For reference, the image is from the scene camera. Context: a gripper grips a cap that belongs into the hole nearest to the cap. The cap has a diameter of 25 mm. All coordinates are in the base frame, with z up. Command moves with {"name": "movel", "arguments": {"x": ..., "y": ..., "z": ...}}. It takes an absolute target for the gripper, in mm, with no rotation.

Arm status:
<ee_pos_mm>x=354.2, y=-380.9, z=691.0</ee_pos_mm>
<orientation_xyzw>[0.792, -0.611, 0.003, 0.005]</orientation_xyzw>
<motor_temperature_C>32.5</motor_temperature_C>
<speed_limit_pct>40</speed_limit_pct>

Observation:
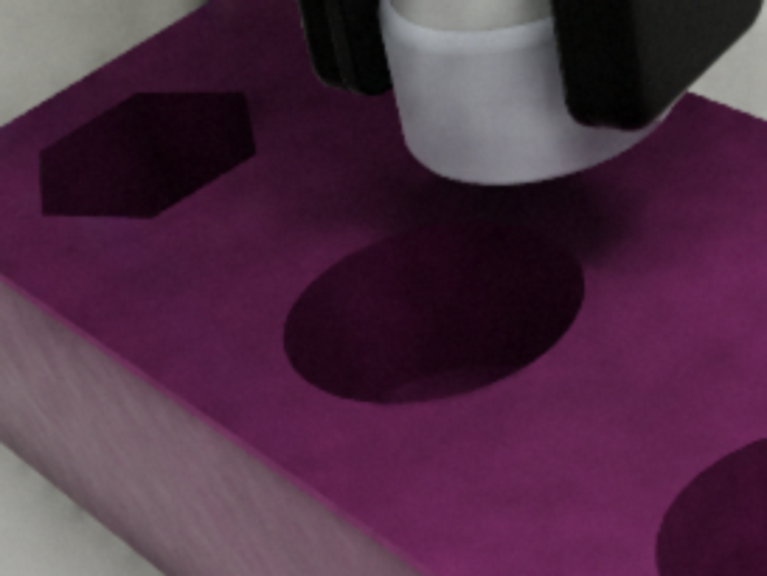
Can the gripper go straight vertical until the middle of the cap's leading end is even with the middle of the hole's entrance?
{"name": "movel", "arguments": {"x": 354.2, "y": -380.9, "z": 677.1}}

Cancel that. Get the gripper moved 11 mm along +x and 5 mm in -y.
{"name": "movel", "arguments": {"x": 365.2, "y": -385.9, "z": 691.0}}
